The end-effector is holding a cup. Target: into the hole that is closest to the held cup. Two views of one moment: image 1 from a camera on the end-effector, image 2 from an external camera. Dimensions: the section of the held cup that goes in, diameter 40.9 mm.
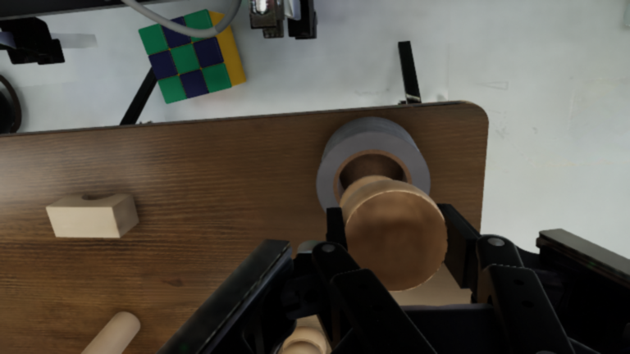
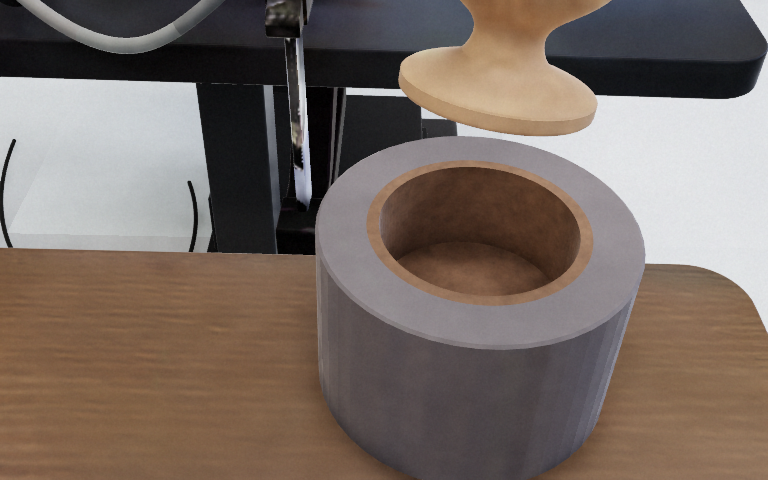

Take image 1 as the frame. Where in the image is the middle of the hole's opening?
[372, 186]
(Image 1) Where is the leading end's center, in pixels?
[374, 209]
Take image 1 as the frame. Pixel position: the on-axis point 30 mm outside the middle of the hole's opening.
[374, 206]
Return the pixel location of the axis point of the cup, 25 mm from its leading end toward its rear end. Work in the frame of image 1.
[381, 221]
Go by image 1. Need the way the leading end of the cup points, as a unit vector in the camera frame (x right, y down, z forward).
[0.01, -0.15, 0.99]
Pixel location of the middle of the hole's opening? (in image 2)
[479, 225]
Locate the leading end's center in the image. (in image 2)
[495, 98]
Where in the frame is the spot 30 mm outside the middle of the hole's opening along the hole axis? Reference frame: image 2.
[493, 116]
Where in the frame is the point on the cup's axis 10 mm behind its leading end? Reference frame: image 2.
[505, 51]
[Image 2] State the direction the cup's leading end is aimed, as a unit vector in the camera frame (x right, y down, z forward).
[-0.15, 0.87, 0.48]
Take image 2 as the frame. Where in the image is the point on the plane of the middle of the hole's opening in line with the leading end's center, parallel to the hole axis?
[478, 226]
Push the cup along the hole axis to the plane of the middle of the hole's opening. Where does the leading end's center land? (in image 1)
[371, 187]
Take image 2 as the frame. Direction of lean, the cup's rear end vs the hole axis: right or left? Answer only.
right
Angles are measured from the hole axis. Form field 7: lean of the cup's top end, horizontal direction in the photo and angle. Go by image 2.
Right, 5°
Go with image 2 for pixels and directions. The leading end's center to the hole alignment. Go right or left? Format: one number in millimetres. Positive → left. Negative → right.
0
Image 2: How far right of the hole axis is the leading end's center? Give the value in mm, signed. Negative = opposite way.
0
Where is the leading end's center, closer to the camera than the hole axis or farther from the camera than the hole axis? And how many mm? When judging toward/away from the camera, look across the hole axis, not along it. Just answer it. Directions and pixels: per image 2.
0 mm
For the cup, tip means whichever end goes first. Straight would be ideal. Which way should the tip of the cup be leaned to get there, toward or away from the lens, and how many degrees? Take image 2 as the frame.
Away from the lens, 13°
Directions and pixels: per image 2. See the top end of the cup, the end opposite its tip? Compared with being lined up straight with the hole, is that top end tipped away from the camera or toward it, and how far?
Away from the camera, 13 degrees.
